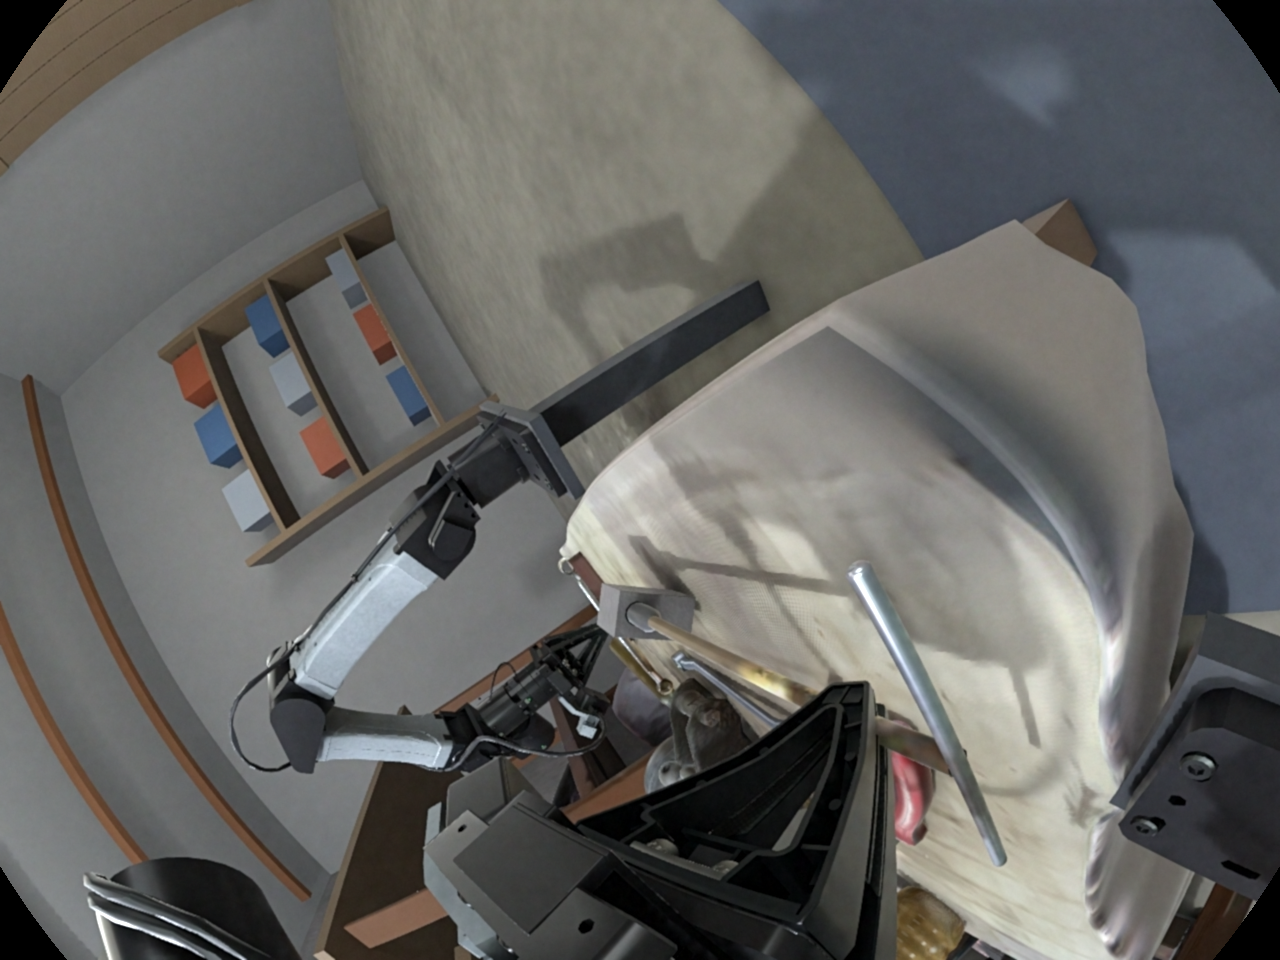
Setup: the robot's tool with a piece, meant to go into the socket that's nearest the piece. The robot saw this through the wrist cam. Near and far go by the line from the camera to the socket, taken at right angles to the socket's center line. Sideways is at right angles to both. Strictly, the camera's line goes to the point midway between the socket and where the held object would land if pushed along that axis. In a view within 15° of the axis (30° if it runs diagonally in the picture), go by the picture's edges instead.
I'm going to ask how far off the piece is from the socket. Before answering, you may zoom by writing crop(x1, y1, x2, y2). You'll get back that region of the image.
crop(620, 560, 720, 660)
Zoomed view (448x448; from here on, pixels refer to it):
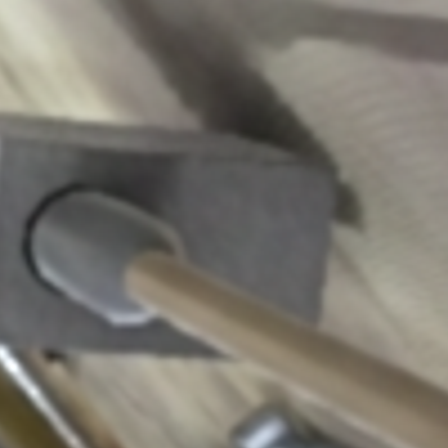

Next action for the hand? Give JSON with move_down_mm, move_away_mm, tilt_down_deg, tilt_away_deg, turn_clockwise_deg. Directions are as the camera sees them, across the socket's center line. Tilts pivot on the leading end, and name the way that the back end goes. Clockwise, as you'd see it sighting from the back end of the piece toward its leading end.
{"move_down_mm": 0.1, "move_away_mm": 0.2, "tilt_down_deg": 0, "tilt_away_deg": -1, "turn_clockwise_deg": 0}
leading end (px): (80, 240)
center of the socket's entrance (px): (78, 240)
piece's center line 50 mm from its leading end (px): (216, 312)
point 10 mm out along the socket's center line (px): (101, 252)
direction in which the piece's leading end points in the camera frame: [-0.31, 0.08, 0.95]
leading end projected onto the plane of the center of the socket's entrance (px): (78, 239)
